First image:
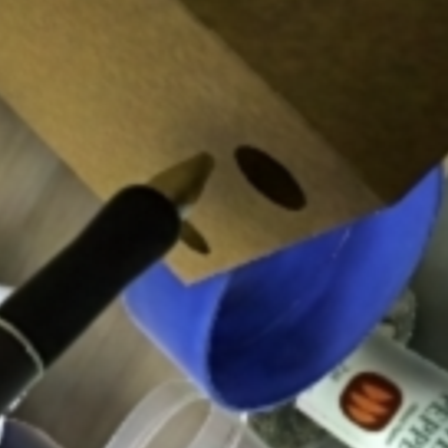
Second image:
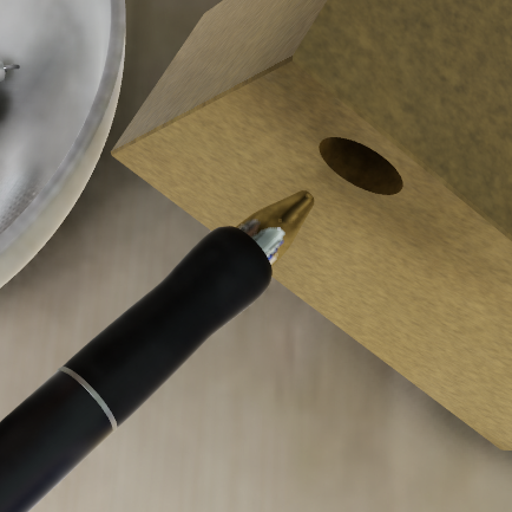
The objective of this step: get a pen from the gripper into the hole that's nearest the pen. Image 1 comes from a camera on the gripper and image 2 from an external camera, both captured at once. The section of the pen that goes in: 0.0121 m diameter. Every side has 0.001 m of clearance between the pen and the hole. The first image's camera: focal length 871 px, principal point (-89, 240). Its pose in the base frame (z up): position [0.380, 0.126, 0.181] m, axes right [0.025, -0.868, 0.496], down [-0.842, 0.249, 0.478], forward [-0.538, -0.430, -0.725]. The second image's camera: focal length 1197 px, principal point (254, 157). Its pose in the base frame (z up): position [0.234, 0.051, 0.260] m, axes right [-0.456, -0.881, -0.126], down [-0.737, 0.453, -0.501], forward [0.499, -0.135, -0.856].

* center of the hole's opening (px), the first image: (269, 178)
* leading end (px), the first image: (208, 158)
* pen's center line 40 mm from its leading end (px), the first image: (42, 318)
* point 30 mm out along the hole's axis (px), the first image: (134, 304)
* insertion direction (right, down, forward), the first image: [0.74, -0.67, 0.06]
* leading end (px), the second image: (308, 196)
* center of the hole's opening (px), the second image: (360, 166)
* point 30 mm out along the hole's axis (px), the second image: (264, 335)
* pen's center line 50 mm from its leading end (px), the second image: (67, 417)
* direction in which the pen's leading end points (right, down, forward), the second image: [0.67, -0.58, 0.45]
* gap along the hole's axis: 5 mm
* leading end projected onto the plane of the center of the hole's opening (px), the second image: (324, 169)
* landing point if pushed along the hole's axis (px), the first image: (232, 136)
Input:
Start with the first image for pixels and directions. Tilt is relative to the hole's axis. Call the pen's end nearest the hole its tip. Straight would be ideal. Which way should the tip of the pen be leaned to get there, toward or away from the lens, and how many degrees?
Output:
Toward the lens, 16°
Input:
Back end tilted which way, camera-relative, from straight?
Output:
Toward the camera.
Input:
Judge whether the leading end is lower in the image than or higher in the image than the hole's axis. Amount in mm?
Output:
higher, 9 mm
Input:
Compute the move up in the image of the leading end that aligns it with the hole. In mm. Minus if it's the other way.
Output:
-9
